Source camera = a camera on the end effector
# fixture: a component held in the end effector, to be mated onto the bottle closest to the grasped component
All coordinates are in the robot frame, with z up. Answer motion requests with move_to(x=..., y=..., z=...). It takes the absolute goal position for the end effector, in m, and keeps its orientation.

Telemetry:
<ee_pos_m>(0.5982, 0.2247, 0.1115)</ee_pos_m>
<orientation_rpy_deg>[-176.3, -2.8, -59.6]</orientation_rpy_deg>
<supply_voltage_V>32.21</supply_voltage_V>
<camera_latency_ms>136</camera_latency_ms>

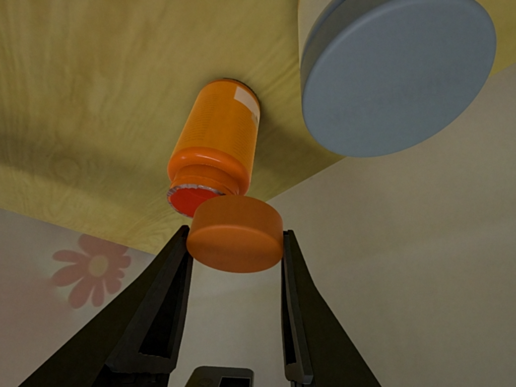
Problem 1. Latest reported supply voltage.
32.21 V
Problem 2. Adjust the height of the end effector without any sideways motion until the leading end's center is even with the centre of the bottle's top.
move_to(x=0.5982, y=0.2247, z=0.1039)
